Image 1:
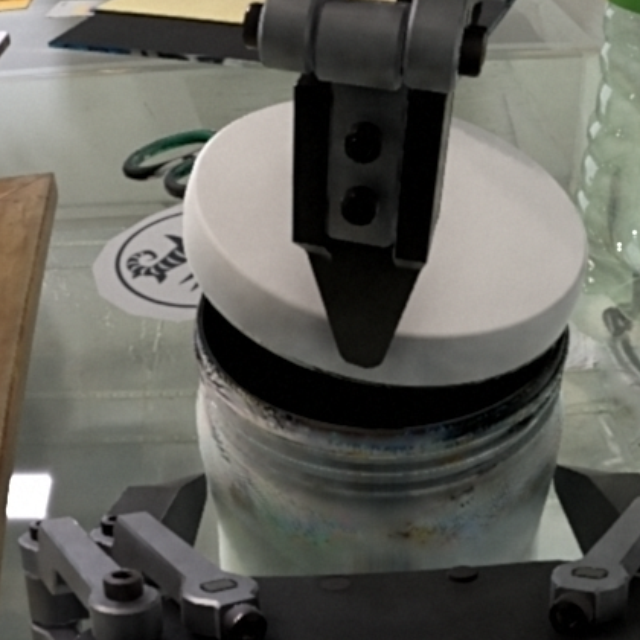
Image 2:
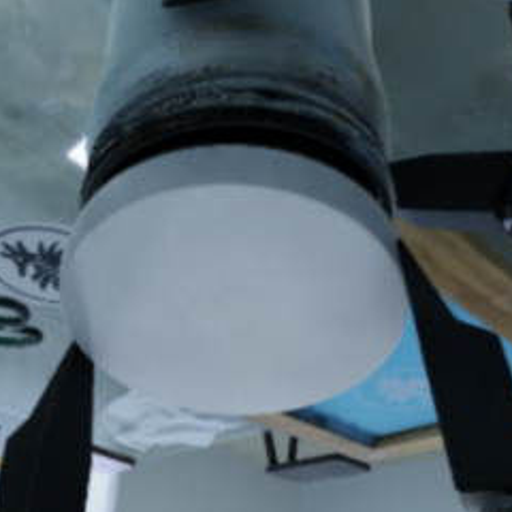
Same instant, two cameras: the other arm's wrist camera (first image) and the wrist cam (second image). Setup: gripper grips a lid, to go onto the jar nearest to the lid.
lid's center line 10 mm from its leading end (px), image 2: x=226, y=316
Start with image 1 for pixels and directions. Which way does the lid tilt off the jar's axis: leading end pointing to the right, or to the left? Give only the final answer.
left
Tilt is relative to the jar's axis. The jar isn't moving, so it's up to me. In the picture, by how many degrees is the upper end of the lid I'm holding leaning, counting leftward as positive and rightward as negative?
-10.3°
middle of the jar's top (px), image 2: x=231, y=240
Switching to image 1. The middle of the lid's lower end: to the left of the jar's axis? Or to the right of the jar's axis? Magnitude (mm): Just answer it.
right, 0.4 mm
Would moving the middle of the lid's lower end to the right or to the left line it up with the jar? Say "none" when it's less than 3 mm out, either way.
none
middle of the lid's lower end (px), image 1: x=383, y=242
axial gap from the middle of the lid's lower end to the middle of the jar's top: 16.1 mm
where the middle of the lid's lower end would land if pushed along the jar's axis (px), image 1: x=383, y=301
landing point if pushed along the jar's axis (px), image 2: x=229, y=240
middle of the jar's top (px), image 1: x=381, y=303
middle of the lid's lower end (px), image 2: x=228, y=288
